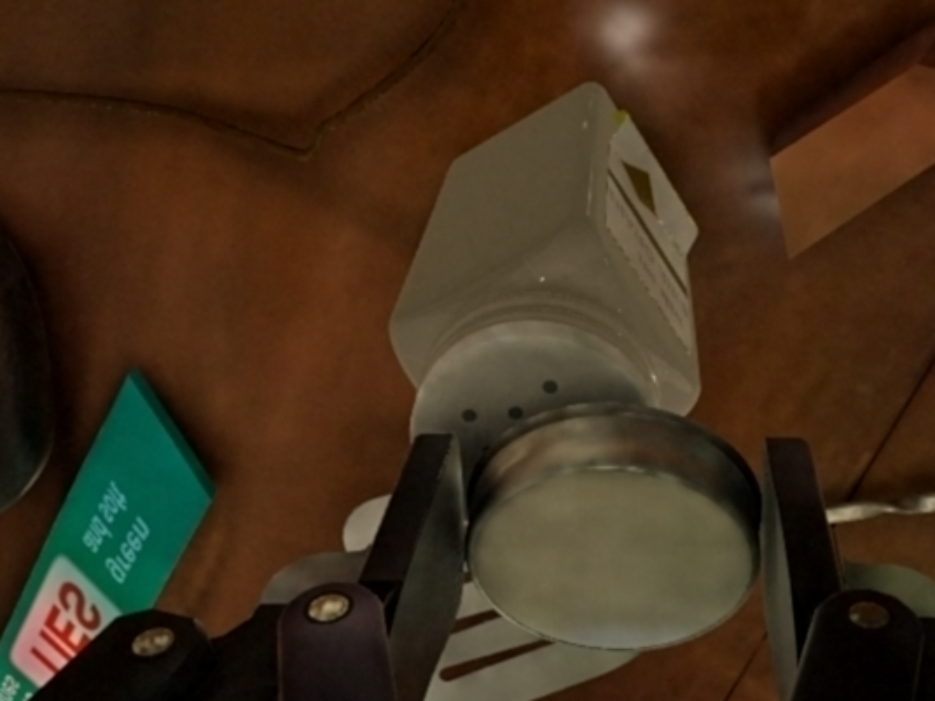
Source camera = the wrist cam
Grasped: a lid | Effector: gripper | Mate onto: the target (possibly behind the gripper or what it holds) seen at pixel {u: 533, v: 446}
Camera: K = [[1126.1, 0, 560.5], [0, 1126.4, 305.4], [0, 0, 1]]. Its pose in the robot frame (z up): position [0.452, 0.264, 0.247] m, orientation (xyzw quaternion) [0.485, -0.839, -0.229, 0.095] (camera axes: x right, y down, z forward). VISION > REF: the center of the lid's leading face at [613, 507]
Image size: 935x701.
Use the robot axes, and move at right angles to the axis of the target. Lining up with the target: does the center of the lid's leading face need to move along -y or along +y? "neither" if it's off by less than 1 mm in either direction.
+y
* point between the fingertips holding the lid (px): [614, 483]
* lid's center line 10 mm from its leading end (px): [611, 560]
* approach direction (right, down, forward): [0.06, -0.48, 0.88]
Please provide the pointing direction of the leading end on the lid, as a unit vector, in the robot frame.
[0.15, -0.09, -0.98]
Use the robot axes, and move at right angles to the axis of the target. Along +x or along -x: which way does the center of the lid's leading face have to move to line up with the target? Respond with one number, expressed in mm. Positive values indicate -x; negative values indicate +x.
-11.5
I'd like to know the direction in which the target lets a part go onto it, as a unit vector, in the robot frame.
[0.00, 0.00, -1.00]
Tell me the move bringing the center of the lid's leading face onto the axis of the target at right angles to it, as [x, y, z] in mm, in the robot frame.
[11.5, 7.8, 0.0]
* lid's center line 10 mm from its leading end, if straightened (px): [611, 551]
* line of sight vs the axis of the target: 36°
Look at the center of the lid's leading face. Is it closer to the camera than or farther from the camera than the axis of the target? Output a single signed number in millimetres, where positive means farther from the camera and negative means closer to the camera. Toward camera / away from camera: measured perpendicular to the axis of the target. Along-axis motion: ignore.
5.0
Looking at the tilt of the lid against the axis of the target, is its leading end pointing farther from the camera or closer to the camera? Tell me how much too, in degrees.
10° closer
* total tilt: 10°
